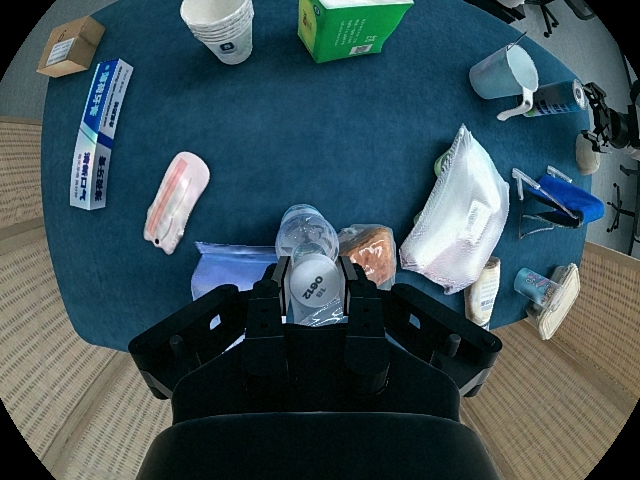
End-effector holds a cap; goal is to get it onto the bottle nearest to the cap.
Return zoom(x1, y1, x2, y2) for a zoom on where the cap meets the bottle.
zoom(270, 220, 370, 320)
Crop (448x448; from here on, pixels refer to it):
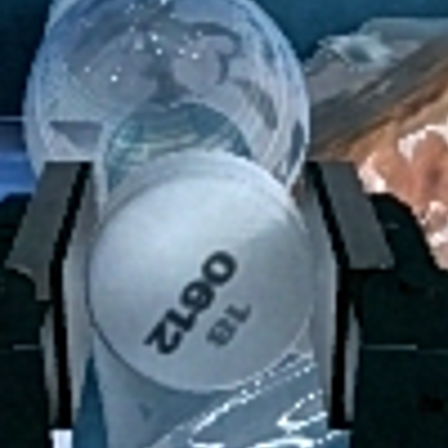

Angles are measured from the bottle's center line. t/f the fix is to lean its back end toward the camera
false
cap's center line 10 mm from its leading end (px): [200, 273]
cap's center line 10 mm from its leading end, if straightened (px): [206, 280]

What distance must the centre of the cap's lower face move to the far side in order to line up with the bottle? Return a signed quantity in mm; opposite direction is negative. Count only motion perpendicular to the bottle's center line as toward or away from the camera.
+0.2

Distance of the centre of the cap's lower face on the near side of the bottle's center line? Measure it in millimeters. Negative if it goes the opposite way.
+0.2
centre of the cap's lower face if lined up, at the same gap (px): [198, 253]
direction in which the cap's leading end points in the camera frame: [-0.03, -0.16, 0.99]
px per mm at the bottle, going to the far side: 5.8
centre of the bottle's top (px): [185, 198]
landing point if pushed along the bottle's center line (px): [186, 196]
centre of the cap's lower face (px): [199, 251]

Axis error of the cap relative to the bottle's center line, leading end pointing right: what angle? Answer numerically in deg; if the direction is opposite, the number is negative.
+4
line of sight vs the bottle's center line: 21 degrees
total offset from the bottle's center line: 0.3 mm
